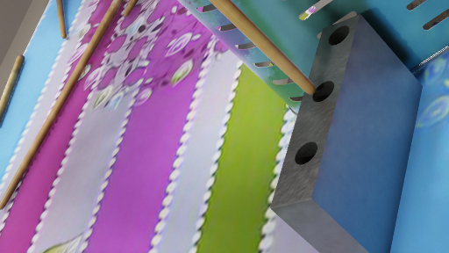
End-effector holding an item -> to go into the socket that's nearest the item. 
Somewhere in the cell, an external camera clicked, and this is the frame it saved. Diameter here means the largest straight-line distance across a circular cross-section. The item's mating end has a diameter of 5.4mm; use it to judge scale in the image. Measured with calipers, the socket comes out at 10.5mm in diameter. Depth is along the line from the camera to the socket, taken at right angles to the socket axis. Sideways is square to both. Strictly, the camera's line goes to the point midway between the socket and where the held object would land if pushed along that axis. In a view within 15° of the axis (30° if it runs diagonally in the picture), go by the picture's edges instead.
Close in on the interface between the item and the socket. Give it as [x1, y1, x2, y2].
[260, 30, 360, 130]
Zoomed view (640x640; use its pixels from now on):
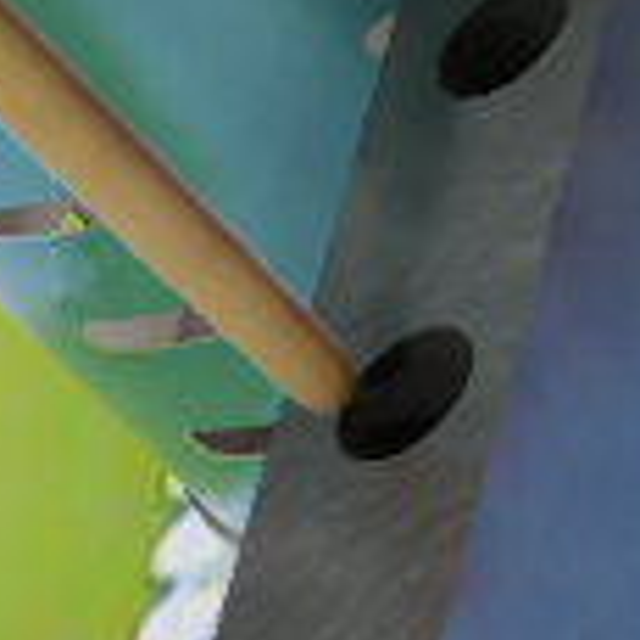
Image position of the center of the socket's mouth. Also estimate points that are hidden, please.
(404, 393)
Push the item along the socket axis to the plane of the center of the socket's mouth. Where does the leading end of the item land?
(362, 418)
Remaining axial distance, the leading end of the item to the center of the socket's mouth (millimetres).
2.1 mm
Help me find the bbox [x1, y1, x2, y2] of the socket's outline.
[336, 326, 474, 461]
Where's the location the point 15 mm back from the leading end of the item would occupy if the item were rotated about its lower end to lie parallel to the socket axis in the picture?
(197, 246)
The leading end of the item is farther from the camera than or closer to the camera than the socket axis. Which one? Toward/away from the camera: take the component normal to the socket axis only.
Farther
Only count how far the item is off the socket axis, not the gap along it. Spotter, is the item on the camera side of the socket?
No
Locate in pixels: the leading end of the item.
(342, 398)
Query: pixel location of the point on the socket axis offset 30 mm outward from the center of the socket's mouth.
(110, 84)
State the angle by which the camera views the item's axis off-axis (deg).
61.0
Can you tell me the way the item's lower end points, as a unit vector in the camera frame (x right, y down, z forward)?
[0.66, 0.60, 0.44]
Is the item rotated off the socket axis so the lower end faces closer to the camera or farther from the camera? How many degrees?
3.0° closer
